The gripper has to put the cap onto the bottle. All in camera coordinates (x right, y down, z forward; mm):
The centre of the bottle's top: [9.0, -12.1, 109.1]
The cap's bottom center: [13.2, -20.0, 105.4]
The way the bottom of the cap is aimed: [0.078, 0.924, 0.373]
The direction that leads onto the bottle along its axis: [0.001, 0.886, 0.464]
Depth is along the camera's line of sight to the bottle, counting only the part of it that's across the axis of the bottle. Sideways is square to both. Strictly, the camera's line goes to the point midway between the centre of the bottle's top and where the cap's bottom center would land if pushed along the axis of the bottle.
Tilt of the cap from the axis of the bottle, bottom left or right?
Right
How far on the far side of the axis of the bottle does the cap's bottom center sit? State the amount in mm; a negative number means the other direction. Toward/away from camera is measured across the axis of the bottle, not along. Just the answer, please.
0.8
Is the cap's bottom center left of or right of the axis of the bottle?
Right
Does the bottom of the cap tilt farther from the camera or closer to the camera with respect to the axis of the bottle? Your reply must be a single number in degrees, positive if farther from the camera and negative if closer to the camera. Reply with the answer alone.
-5
